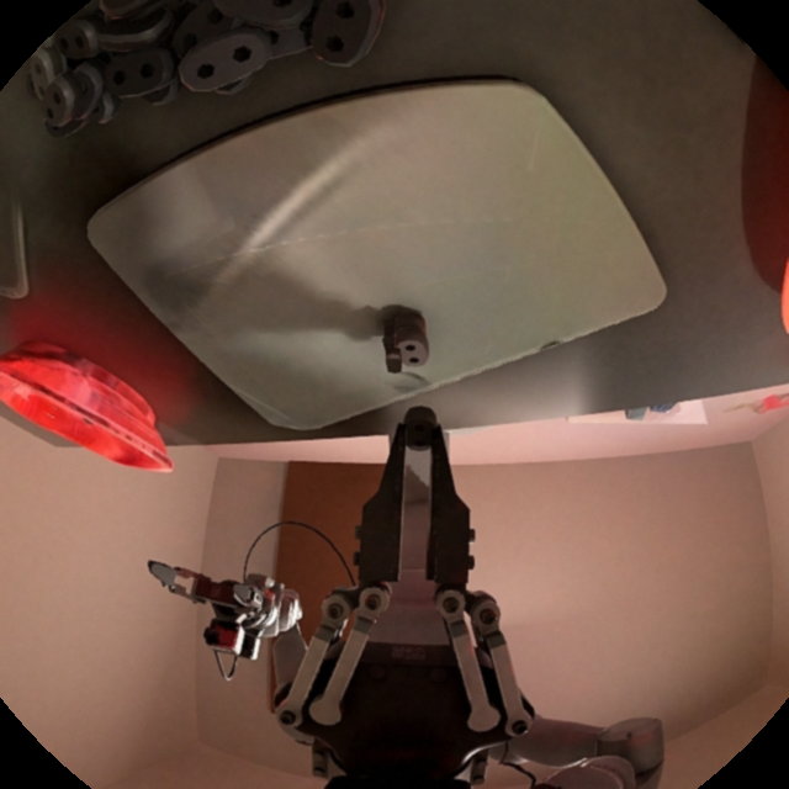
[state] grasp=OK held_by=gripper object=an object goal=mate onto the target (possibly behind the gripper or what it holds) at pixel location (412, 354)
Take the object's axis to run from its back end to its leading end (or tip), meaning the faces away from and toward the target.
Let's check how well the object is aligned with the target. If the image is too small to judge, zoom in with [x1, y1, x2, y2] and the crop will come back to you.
[350, 310, 500, 460]
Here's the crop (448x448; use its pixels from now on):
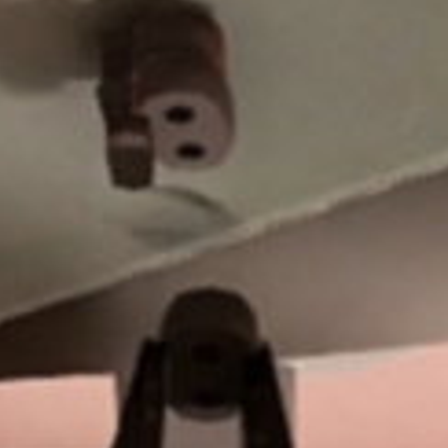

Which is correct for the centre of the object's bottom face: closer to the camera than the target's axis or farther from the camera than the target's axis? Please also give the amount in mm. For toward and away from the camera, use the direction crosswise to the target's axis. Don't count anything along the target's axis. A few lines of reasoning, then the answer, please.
Leading end at [208, 337], target at [185, 133]
Gap along the axis ≈ 25.2 mm
Pushed straight on, it lands at [208, 180]
Its miss has a component of 47.0 px farther from the camera
Scale that way ≈ 3.88 px/mm
Offset = 47.0 / 3.88 = 12.1 mm
Final answer: 12.1 mm farther

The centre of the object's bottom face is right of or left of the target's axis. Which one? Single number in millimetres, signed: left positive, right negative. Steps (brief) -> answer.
Leading end at [208, 337], target at [185, 133]
Gap along the axis ≈ 25.2 mm
Pushed straight on, it lands at [208, 180]
Its miss has a component of 23.9 px right
Scale that way ≈ 7.01 px/mm
Offset = 23.9 / 7.01 = 3.4 mm
Final answer: -3.4

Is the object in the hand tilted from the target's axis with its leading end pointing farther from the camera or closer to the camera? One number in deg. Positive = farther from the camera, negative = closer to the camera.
20

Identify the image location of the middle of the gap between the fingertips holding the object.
[206, 333]

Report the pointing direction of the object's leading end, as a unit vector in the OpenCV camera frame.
[0.07, -0.67, 0.74]

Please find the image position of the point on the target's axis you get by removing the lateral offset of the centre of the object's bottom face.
[182, 298]
